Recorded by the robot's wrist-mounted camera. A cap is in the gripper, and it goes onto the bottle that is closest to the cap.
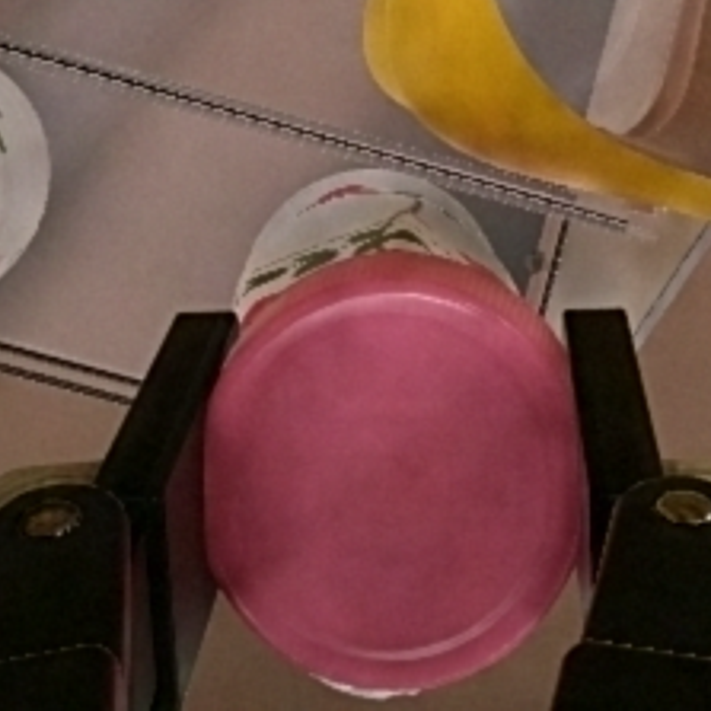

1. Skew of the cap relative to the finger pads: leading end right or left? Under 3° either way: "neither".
neither

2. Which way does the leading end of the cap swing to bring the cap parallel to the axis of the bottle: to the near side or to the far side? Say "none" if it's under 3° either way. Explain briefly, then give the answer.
If it were straight, the cap would be seen about 15° from end-on
It's seen about 15° from end-on
Its rear end leans 15 - 15 = 0°
So: none

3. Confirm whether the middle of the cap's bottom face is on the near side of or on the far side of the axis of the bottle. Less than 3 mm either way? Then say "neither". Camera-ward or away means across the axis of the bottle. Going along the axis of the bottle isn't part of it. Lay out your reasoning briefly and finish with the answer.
Leading end at x=397, y=451, bottle at x=389, y=554
Gap along the axis ≈ 35.0 mm
Pushed straight on, it lands at x=389, y=375
Its miss has a component of 178.0 px to the near side
Scale that way ≈ 8.06 px/mm
Offset = 178.0 / 8.06 = 22.1 mm
So: near side
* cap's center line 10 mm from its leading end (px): x=390, y=479
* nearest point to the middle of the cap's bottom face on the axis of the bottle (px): x=398, y=673
